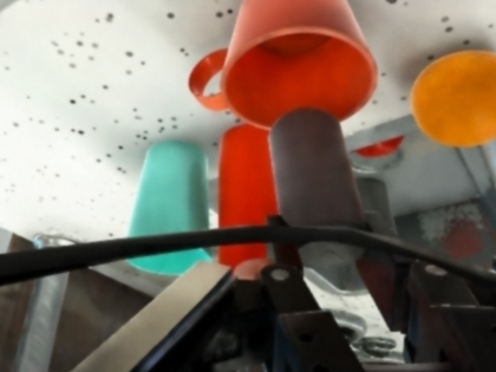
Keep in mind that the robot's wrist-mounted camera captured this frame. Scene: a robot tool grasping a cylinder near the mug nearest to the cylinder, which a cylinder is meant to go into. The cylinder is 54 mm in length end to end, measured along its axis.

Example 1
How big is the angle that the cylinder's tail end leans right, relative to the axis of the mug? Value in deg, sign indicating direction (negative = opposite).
5
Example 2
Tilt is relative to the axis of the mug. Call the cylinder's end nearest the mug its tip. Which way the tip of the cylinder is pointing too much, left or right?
It points too much to the left.
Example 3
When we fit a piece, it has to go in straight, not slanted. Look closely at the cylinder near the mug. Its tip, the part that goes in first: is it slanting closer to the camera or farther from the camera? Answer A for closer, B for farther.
B
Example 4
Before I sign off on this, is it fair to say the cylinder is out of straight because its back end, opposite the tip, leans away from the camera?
No
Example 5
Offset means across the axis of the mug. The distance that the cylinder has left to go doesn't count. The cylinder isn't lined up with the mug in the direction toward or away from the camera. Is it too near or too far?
Too far
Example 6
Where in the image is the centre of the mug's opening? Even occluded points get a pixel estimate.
(296, 87)
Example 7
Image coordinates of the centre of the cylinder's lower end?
(302, 127)
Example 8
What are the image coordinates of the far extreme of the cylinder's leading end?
(304, 146)
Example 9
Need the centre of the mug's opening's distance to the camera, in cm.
19.1 cm
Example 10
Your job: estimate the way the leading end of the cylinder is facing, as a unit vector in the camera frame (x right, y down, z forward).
[-0.02, -0.79, 0.61]
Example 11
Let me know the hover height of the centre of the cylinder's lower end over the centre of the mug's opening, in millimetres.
10 mm
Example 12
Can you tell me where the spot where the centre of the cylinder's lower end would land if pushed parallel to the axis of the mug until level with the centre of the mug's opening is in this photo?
(301, 108)
